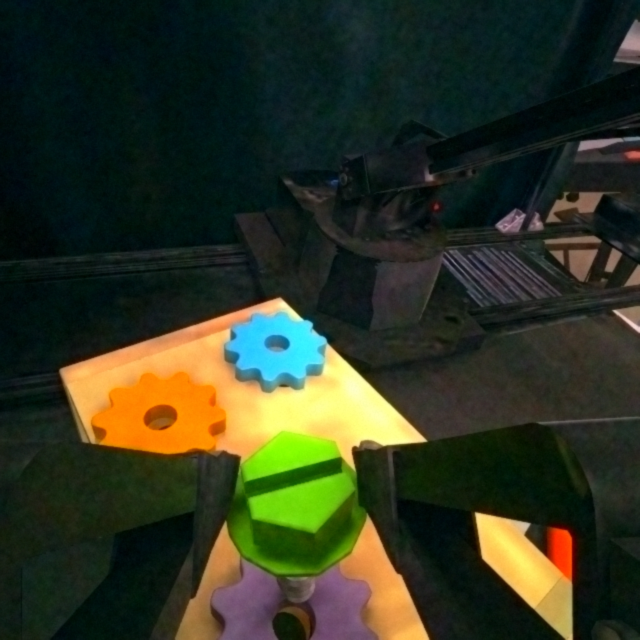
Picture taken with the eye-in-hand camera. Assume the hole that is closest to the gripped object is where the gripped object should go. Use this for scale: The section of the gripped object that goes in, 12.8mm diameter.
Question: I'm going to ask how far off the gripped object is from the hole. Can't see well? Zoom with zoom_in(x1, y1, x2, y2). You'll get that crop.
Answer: zoom_in(200, 480, 360, 640)
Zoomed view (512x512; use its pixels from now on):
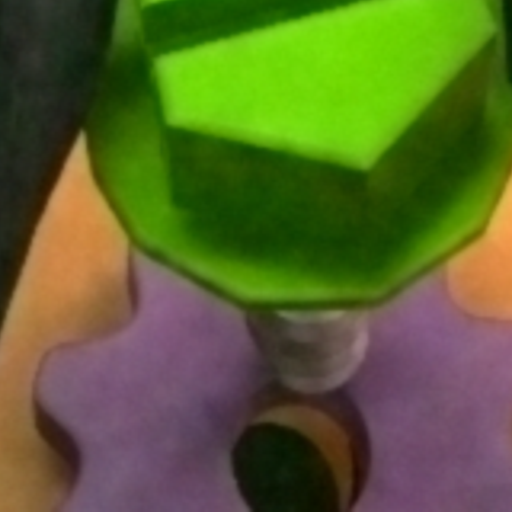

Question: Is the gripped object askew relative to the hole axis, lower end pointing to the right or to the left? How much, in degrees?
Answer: Right, 5 degrees

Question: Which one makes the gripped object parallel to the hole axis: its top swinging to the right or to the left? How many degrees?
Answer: Right, 5 degrees

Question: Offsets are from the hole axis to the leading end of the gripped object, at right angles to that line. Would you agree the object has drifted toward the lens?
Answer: No

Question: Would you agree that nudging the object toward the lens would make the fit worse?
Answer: No

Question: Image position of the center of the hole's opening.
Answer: (301,450)

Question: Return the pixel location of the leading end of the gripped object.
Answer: (312,332)

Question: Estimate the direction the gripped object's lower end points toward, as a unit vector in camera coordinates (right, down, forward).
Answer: [-0.04, 0.78, 0.63]

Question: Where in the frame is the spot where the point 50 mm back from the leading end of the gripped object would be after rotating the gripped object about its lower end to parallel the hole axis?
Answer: (375,66)

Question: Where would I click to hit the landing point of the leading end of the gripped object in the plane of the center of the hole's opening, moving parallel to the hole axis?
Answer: (306,355)
